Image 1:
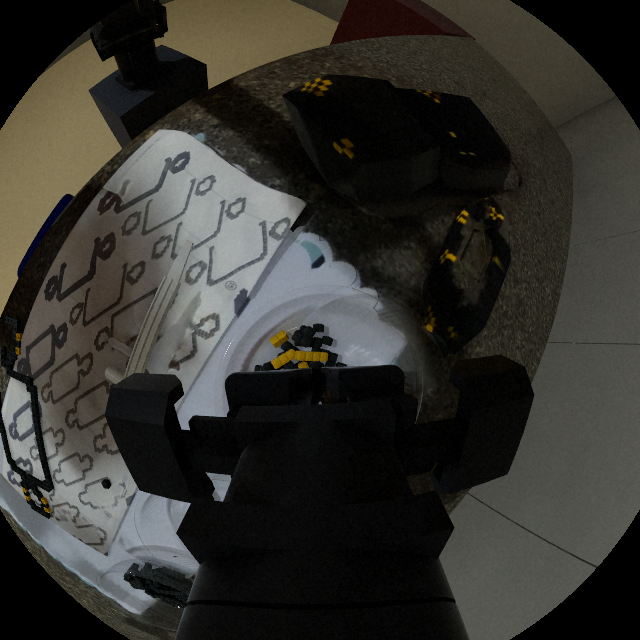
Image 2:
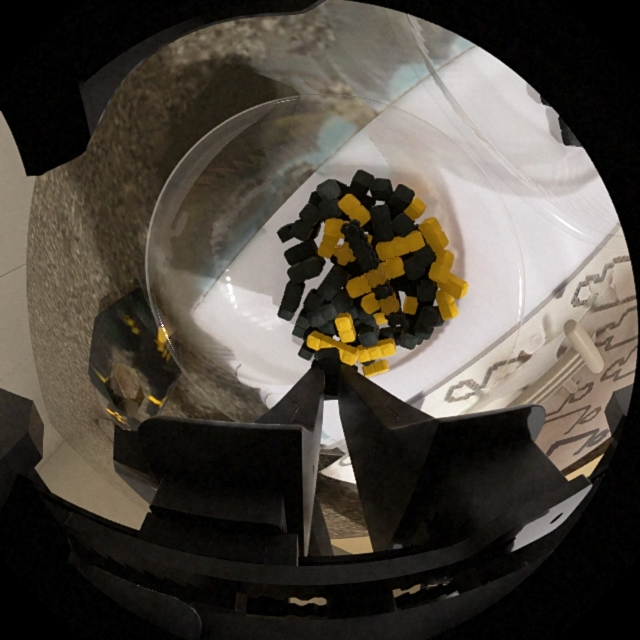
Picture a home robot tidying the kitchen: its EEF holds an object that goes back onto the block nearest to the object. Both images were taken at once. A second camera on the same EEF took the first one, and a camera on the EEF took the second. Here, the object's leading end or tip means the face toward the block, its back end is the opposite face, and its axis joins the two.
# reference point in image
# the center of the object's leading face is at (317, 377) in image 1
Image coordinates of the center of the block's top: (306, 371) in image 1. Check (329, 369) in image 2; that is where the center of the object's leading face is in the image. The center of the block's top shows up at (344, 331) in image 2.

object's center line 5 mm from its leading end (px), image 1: (317, 378)
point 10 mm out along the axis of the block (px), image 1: (308, 373)
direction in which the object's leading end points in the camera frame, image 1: [0.00, 0.04, 1.00]
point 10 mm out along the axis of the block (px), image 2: (341, 341)
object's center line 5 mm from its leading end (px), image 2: (330, 378)
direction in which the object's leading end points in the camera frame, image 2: [-0.04, -0.51, 0.86]
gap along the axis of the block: 31 mm
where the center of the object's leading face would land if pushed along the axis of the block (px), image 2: (341, 331)
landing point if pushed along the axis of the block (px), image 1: (308, 370)

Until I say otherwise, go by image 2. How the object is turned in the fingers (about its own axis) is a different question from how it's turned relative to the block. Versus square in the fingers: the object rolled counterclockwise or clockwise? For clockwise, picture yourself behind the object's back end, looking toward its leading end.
counterclockwise

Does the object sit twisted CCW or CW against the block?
It sits twisted 15° CW.

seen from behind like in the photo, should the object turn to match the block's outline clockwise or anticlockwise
anticlockwise

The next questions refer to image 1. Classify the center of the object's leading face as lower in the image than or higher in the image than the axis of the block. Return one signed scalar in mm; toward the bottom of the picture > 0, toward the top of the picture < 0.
-1
